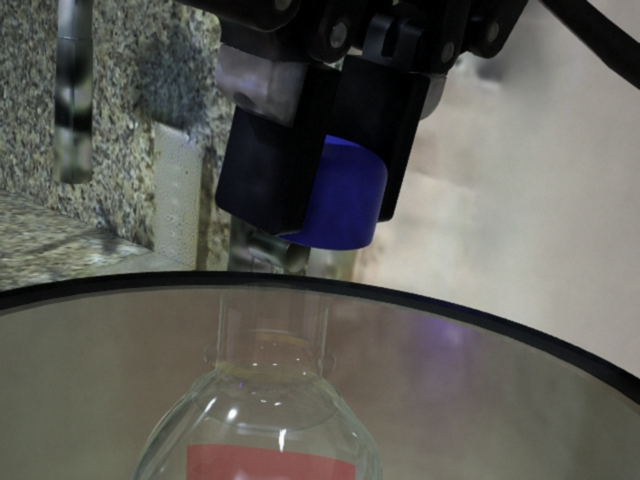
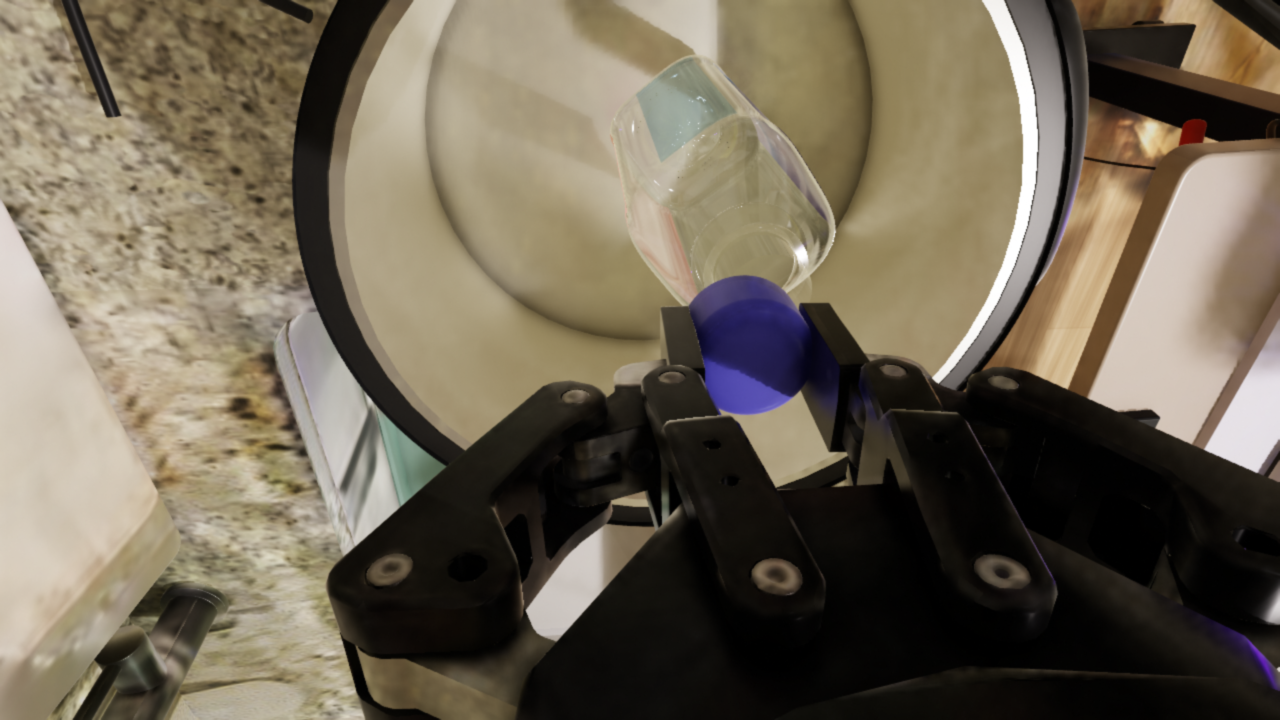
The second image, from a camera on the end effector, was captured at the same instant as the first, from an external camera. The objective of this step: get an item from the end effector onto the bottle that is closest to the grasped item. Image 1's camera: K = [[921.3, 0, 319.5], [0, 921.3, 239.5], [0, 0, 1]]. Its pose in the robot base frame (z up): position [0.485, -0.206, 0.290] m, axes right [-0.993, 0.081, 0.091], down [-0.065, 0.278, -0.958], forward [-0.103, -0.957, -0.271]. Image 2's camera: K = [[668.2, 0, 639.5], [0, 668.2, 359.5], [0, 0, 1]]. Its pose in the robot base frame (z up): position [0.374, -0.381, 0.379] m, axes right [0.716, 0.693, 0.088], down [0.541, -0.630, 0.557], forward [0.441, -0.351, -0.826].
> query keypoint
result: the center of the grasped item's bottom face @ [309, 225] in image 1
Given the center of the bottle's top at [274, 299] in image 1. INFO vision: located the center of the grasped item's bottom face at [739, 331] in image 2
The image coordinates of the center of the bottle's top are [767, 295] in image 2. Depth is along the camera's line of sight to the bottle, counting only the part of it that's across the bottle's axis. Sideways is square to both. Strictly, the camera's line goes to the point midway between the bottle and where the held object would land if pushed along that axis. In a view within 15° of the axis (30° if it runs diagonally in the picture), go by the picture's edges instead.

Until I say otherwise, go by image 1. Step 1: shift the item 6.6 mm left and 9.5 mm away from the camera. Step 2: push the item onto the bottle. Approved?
No. That move goes the wrong way. Swing the item's back end 8° left and 4° away from the camera, pivoting on its leading end. Shift the item 6.6 mm left and 9.5 mm toward the camera. Then guide it straight on.
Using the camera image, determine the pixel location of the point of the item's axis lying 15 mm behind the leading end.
[323, 166]
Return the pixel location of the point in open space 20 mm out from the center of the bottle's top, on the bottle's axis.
[281, 217]
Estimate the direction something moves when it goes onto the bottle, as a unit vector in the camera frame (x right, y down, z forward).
[-0.09, 0.96, 0.27]
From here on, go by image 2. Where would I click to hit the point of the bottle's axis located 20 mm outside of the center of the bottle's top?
[786, 333]
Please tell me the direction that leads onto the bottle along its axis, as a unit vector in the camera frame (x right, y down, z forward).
[-0.09, -0.56, 0.83]
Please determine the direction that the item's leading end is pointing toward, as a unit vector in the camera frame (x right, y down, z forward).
[-0.04, -0.44, 0.90]
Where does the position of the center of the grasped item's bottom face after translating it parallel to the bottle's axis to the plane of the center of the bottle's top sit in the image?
[727, 301]
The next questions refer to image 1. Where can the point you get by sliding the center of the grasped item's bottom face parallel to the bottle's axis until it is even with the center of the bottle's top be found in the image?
[303, 289]
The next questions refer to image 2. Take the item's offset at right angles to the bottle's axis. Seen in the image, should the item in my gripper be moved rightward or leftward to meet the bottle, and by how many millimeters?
Rightward, 10.9 mm
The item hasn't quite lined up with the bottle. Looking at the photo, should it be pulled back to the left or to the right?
It should be pulled back to the right.
